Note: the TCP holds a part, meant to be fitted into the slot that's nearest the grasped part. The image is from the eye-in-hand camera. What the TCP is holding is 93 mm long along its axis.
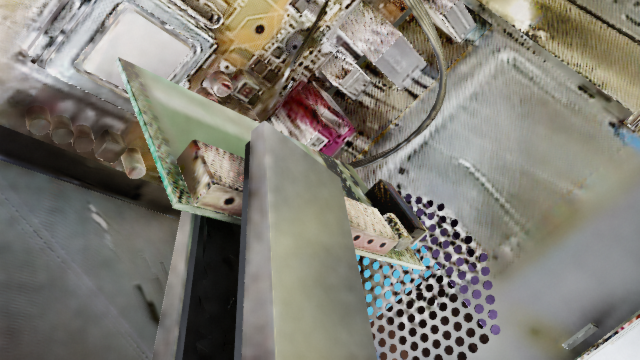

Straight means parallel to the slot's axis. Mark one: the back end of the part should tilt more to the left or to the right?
right
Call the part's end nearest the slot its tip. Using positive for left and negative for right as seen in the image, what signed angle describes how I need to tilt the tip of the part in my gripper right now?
3°
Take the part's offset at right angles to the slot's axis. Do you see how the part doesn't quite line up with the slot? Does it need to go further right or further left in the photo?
It needs to go further left.
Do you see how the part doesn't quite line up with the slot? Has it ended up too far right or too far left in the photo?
It's ended up too far right.
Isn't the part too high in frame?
No
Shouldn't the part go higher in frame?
Yes
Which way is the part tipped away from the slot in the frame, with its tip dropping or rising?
rising
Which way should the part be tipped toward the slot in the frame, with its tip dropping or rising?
dropping
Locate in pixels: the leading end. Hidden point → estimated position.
(392, 206)
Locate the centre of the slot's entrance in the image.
(450, 219)
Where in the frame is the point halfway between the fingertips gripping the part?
(264, 184)
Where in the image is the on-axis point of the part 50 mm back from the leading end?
(295, 166)
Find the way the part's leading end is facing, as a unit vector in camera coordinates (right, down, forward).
[0.62, 0.25, 0.75]
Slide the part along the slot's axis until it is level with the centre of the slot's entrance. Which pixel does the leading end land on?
(464, 249)
